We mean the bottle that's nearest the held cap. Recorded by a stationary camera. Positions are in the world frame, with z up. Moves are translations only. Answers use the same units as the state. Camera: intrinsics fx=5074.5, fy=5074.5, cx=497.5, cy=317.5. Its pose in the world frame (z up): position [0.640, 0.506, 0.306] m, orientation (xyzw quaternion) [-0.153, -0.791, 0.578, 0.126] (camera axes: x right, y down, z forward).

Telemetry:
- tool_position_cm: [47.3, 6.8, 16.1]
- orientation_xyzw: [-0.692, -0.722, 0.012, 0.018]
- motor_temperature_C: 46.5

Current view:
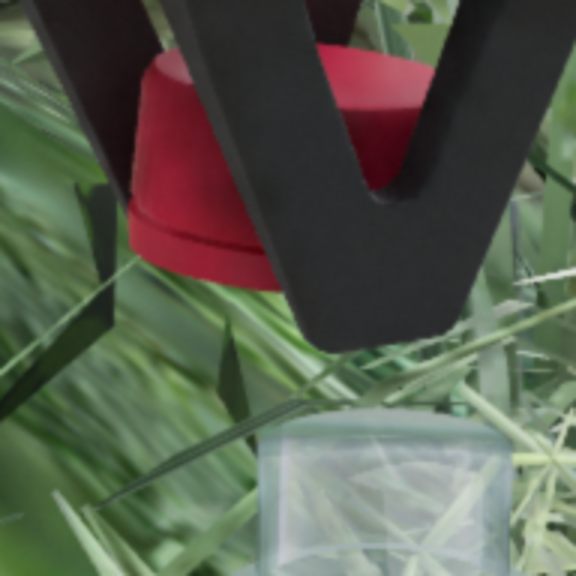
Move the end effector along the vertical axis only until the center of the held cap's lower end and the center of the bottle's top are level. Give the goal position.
[47.3, 6.8, 14.1]
